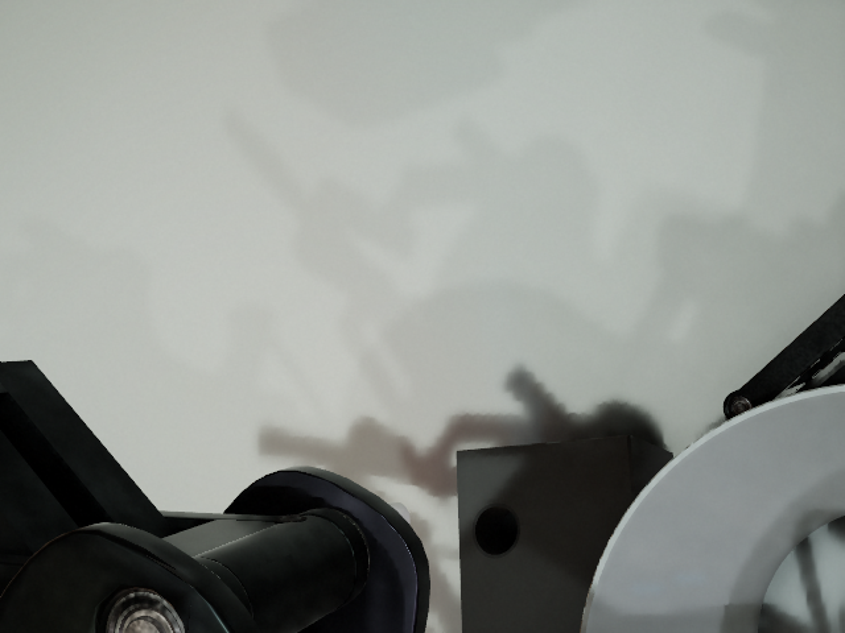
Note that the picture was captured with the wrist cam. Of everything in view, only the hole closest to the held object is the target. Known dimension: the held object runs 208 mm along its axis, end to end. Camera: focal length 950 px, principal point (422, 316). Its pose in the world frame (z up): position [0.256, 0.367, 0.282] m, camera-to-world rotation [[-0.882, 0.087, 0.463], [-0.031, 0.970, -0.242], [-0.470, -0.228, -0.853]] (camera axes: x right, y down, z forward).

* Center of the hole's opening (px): (496, 530)
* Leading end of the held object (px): (395, 521)
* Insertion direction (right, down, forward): [0.47, 0.23, 0.85]
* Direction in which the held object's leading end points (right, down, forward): [0.59, 0.09, 0.80]
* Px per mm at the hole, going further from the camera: 4.1
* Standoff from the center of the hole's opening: 29.1 mm
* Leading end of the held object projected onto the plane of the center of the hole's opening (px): (458, 526)
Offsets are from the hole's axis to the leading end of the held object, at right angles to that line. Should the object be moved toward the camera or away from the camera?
toward the camera
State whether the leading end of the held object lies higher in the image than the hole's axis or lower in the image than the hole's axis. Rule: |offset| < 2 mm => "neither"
neither
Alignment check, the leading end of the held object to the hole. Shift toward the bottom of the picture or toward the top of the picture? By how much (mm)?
0.1 mm down
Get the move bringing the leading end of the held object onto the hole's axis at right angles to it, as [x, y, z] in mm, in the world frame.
[-9.6, 0.7, 0.0]
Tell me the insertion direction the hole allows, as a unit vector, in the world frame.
[0.00, 0.00, -1.00]
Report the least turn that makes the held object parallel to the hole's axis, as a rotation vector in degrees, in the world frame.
[7, -8, 0]
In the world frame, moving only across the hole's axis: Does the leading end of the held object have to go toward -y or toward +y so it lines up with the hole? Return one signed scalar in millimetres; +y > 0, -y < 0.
0.7
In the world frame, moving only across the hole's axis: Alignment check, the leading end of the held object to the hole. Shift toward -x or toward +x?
-x
